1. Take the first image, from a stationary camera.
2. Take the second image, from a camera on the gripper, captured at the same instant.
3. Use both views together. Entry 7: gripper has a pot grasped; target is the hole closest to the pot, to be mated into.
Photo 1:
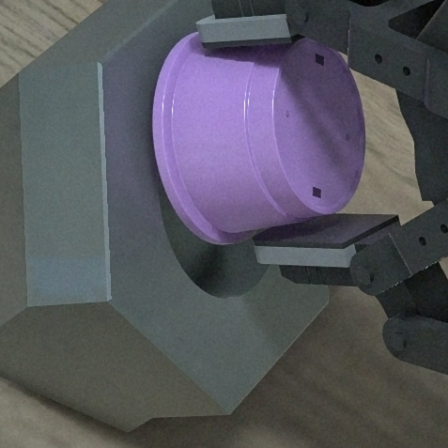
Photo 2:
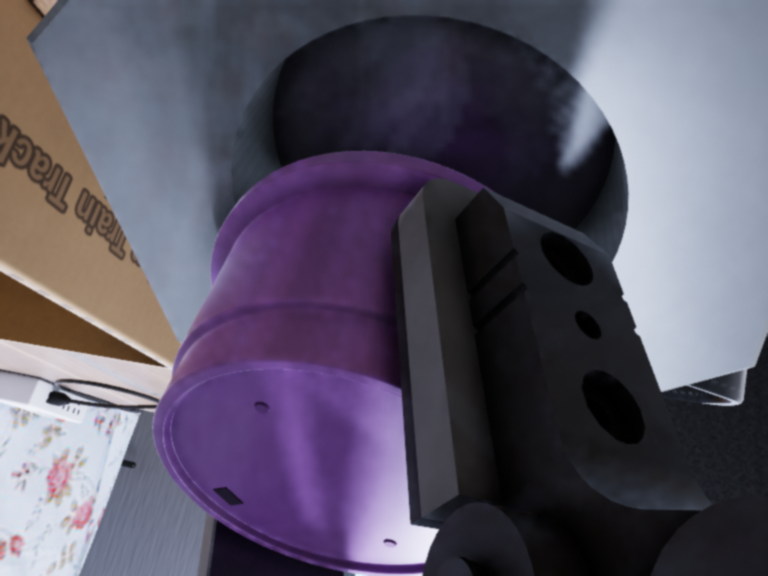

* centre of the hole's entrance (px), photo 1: (222, 189)
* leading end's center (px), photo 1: (213, 138)
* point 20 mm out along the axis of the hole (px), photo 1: (282, 183)
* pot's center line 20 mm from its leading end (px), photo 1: (275, 130)
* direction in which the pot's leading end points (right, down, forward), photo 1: [-0.84, 0.07, 0.53]
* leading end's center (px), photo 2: (384, 306)
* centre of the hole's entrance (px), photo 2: (419, 217)
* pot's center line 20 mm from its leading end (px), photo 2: (356, 400)
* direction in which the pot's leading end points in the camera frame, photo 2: [0.20, -0.65, 0.73]
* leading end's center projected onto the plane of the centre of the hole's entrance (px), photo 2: (389, 289)
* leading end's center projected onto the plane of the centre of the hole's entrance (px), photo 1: (200, 139)

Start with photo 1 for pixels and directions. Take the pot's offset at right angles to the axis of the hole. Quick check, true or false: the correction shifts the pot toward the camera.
False

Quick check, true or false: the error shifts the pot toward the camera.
True

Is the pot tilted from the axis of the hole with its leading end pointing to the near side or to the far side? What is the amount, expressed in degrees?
near side, 1°

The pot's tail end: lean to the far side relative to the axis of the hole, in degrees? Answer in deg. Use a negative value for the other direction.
1

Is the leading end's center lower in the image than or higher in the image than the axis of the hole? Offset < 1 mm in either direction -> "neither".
higher

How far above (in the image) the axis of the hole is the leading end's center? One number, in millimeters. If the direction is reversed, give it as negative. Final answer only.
14.2

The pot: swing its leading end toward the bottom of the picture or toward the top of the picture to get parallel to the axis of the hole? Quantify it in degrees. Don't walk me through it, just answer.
0°

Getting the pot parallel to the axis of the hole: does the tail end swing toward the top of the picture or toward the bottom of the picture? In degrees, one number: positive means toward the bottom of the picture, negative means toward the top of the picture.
0

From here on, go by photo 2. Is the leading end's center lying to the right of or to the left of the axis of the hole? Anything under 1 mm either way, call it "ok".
left

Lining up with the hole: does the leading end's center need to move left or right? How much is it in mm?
right, 1.9 mm
